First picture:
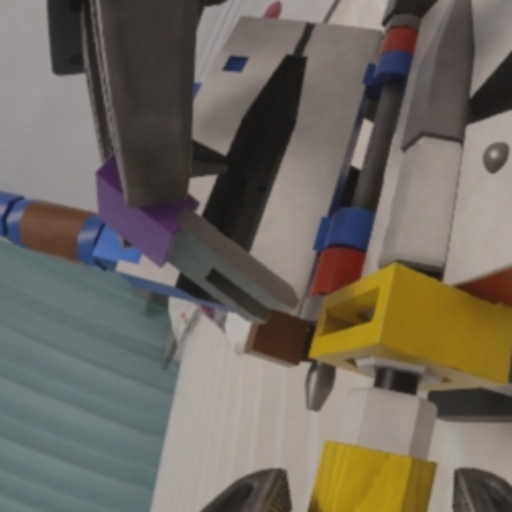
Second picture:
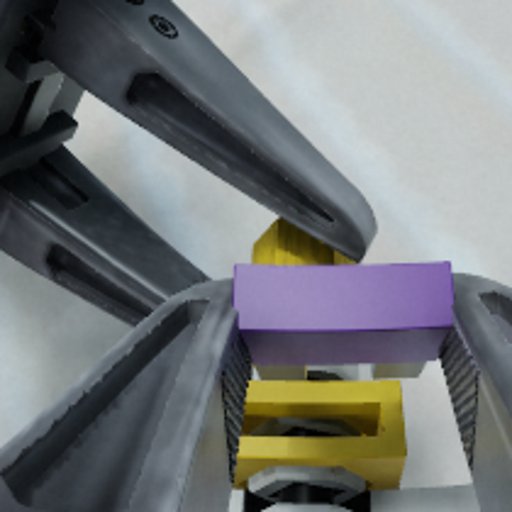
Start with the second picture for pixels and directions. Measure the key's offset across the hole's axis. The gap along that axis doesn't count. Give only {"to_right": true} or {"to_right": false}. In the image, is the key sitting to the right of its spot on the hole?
{"to_right": true}
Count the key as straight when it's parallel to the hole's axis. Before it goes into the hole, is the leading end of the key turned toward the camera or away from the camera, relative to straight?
away
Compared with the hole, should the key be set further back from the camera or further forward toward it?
Further forward
